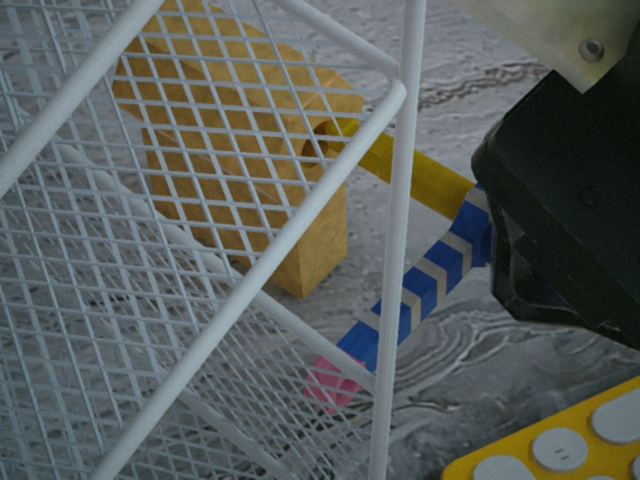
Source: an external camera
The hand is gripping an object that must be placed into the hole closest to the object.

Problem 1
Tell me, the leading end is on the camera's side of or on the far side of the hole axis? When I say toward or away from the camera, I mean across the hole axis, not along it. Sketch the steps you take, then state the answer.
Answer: Leading end at (331, 126), hole at (317, 144)
Gap along the axis ≈ 0.1 mm
Pushed straight in, it lands at (331, 126)
Its miss has a component of 3.3 px away from the camera
Scale that way ≈ 1.6 px/mm
Offset = 3.3 / 1.6 = 2.1 mm
So: far side
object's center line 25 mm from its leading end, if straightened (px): (403, 166)
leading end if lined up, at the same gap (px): (317, 144)
